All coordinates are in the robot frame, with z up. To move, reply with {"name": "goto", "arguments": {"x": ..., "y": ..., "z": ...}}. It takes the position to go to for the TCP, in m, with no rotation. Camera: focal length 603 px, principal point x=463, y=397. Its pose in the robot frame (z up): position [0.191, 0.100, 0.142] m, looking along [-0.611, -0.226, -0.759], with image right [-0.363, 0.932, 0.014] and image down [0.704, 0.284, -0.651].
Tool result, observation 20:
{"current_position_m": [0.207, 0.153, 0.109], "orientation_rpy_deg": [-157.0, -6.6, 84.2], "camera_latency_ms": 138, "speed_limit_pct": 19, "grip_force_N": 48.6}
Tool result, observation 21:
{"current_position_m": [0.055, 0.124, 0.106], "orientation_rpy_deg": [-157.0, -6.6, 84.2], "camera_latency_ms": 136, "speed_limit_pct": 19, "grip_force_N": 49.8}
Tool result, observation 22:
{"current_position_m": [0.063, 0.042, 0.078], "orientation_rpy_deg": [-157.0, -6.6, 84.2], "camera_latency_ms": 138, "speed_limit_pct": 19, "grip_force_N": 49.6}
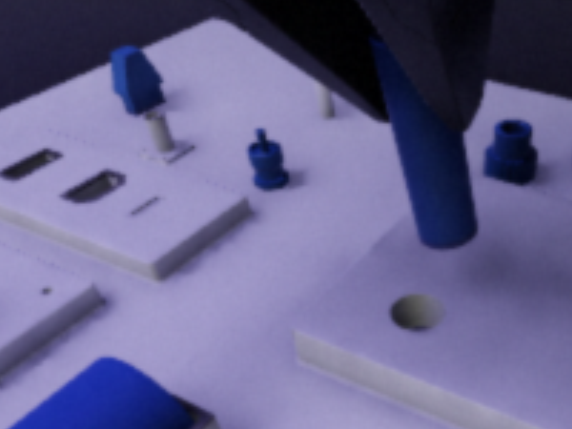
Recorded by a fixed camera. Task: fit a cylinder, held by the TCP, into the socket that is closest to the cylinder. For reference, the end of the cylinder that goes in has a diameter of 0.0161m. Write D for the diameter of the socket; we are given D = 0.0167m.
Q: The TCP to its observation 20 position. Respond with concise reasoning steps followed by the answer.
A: Now at [0.063, 0.042, 0.078]
Move by [0.144, 0.111, 0.031]
x: 0.063 + 0.144 = 0.207
y: 0.042 + 0.111 = 0.153
z: 0.078 + 0.031 = 0.109
Answer: {"name": "goto", "arguments": {"x": 0.207, "y": 0.153, "z": 0.109}}
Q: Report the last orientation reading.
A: [-157.0, -6.6, 84.2]
